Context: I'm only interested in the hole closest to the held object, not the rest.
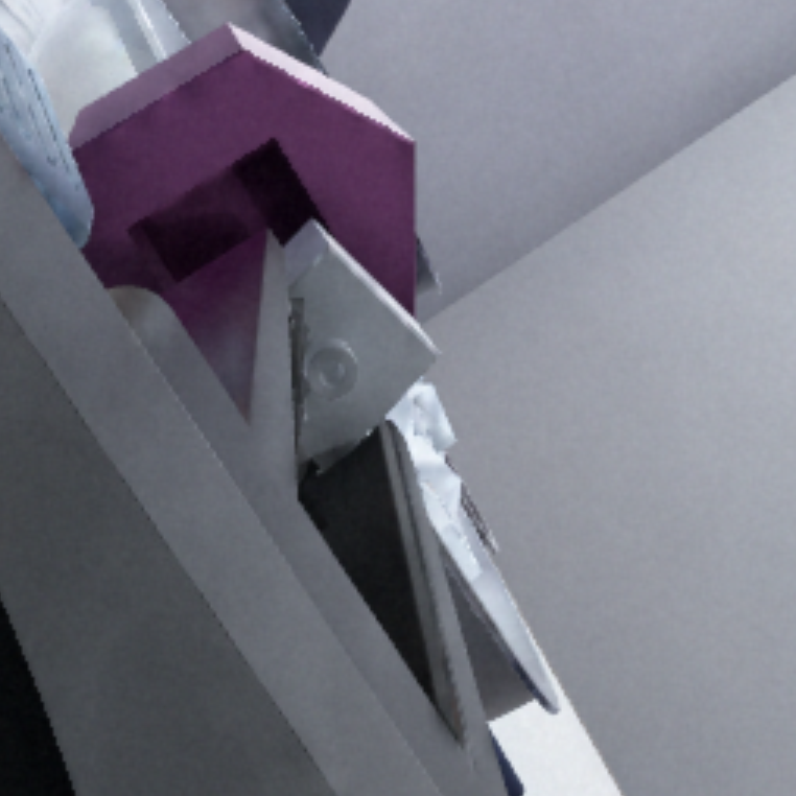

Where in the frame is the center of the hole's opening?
x=244, y=252
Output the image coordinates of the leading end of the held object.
x=309, y=324
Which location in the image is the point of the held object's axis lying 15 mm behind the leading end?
x=331, y=369
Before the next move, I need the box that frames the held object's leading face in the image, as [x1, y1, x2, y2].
[202, 217, 412, 431]
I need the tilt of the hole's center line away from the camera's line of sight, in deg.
18°
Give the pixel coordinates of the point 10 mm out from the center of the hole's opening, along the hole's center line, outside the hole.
x=250, y=280
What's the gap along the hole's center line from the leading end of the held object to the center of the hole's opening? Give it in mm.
3 mm
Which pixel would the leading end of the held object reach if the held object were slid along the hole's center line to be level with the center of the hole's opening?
x=306, y=315
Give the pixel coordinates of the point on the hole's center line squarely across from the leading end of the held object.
x=245, y=260
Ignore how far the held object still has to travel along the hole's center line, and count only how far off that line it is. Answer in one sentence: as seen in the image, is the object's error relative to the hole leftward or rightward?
Its error is rightward.
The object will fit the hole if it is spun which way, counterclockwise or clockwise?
clockwise
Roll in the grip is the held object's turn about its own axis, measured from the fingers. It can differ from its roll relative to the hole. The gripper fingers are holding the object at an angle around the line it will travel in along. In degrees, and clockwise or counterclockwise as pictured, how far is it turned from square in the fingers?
12 degrees, counterclockwise
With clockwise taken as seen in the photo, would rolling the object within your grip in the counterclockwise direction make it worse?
Yes
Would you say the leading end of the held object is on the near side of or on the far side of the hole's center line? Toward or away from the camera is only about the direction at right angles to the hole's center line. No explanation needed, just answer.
Far side
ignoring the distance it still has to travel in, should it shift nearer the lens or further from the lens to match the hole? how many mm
nearer the lens, 10 mm
